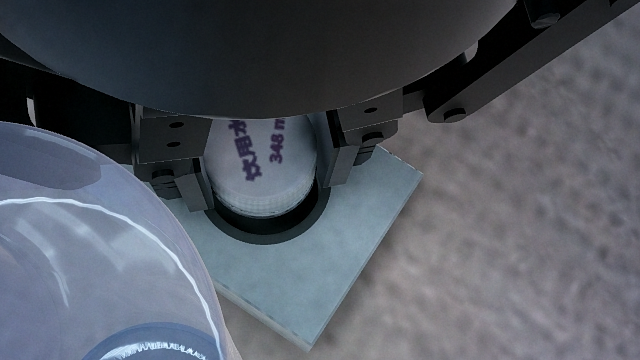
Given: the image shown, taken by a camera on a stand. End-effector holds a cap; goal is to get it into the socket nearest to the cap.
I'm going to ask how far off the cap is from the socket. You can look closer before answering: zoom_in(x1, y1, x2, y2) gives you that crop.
zoom_in(160, 90, 380, 310)
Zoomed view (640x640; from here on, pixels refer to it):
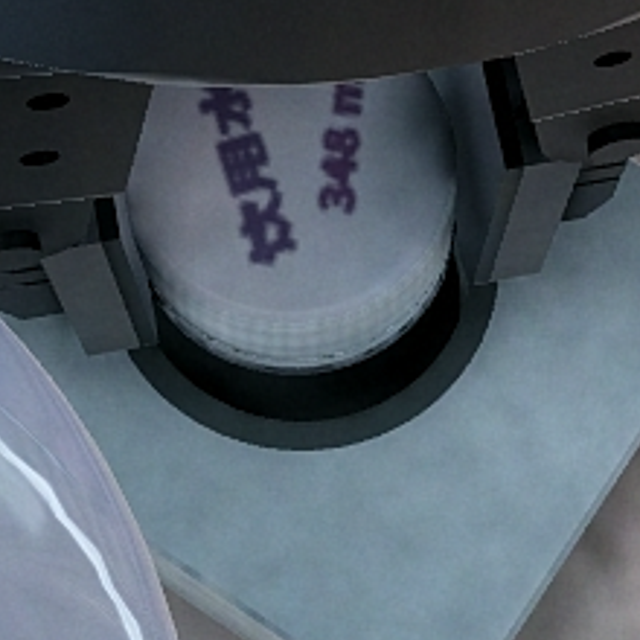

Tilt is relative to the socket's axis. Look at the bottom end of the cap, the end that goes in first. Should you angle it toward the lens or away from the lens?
toward

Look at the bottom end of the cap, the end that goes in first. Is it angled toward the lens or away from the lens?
away

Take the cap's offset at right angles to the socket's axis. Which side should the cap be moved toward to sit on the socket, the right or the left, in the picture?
right

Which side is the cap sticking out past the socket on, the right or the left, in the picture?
left

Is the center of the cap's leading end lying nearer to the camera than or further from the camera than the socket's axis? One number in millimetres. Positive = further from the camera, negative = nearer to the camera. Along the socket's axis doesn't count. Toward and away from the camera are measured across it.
2.9
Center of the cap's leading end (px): (295, 216)
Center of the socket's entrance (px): (302, 257)
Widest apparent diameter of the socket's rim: 338 px
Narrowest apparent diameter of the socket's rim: 317 px
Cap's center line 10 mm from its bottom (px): (295, 189)
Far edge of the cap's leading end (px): (302, 62)
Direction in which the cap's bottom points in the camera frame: [-0.08, 0.23, 0.97]
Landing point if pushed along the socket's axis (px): (294, 229)
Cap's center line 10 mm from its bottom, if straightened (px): (296, 179)
